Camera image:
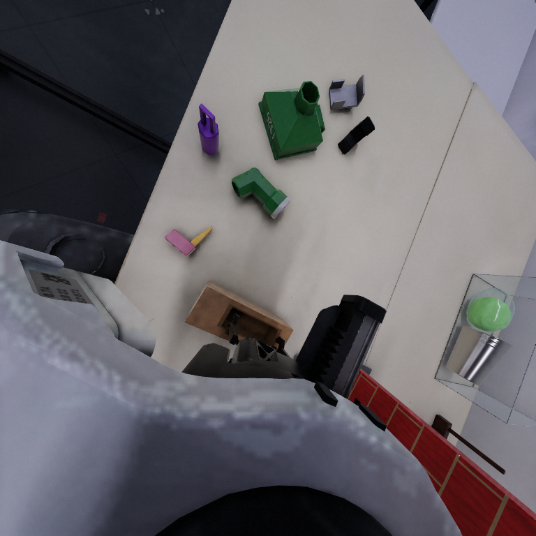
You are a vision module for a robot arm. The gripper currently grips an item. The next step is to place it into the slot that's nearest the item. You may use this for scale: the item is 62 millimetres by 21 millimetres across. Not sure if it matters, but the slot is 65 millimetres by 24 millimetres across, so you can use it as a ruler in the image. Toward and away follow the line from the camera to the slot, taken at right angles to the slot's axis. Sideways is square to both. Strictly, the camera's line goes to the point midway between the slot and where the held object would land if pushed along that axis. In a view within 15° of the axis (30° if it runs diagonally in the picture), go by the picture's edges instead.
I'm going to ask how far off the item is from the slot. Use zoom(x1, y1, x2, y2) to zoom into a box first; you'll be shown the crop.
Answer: zoom(210, 280, 310, 380)
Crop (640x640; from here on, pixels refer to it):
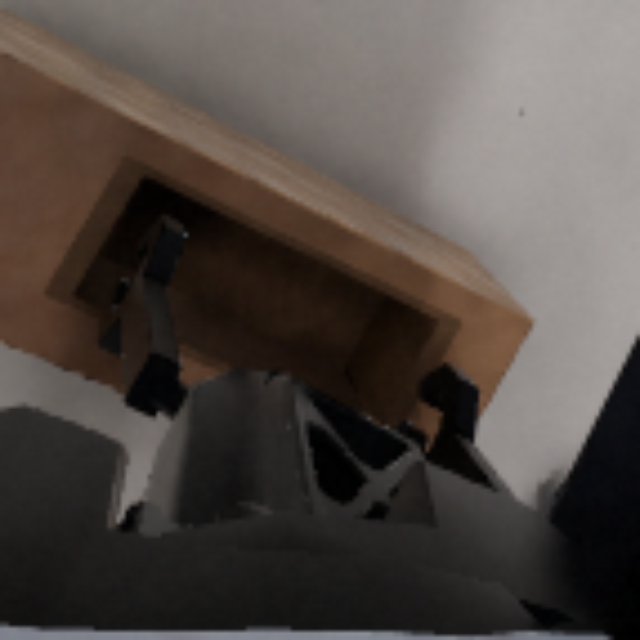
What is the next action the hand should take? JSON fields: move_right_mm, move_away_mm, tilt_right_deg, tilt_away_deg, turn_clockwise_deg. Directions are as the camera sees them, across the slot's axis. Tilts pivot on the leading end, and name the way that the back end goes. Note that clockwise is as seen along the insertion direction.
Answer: {"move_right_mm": -0.6, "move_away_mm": -3.6, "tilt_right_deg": -1, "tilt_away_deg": 9, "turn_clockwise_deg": 0}
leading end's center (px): [282, 338]
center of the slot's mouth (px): [265, 308]
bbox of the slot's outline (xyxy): [71, 174, 440, 430]
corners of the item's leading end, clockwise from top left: [145, 229], [442, 382], [411, 442], [110, 291]
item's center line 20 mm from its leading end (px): [302, 379]
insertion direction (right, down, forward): [-0.28, -0.10, 0.95]
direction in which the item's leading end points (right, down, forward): [-0.24, 0.05, 0.97]
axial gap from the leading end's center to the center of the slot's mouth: 6 mm
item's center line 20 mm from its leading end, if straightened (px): [307, 398]
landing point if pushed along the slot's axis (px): [275, 323]
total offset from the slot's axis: 4 mm
